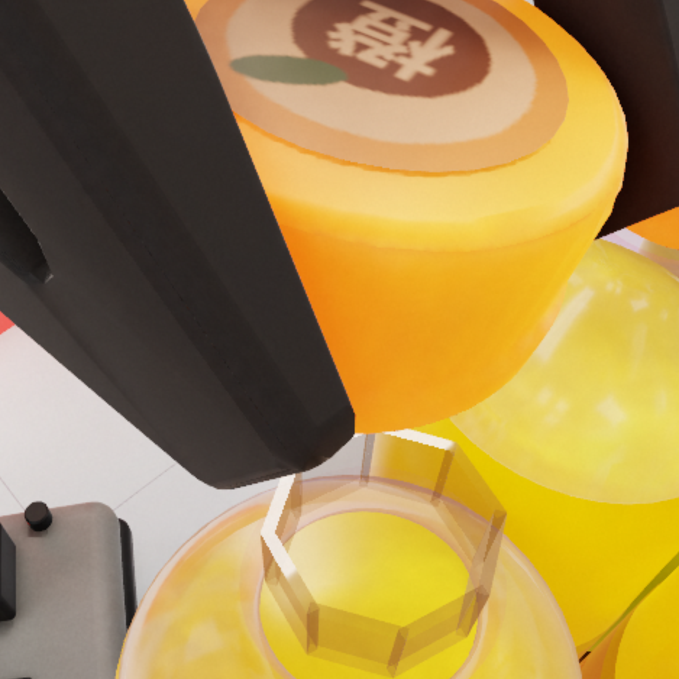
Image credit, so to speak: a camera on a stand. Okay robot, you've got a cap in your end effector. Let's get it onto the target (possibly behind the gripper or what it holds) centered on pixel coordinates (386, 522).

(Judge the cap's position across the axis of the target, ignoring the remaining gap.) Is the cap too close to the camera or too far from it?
Too far
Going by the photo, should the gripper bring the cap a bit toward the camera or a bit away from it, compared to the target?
A bit toward the camera, 2.6 mm.
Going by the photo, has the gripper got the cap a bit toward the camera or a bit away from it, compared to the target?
A bit away from the camera, 2.6 mm.
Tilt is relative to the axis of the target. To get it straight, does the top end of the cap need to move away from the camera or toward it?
Away
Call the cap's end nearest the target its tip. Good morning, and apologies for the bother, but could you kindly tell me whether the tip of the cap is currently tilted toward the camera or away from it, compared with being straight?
Away
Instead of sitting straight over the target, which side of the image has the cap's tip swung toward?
Left
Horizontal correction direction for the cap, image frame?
right
